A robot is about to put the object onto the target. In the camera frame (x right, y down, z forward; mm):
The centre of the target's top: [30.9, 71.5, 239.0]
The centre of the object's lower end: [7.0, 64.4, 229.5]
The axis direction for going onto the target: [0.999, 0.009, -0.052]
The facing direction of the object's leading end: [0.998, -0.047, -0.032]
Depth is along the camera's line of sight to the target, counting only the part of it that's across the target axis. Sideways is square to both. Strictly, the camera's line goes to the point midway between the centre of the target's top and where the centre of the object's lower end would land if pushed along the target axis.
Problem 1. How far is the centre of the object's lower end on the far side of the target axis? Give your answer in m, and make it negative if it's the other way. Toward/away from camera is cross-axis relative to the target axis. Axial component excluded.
-0.0122

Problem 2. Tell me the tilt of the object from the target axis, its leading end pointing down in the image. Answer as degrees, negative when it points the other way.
-3

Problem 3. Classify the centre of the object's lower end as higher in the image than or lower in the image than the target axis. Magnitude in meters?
0.0036 m higher

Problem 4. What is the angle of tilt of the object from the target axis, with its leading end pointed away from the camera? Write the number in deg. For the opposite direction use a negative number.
0
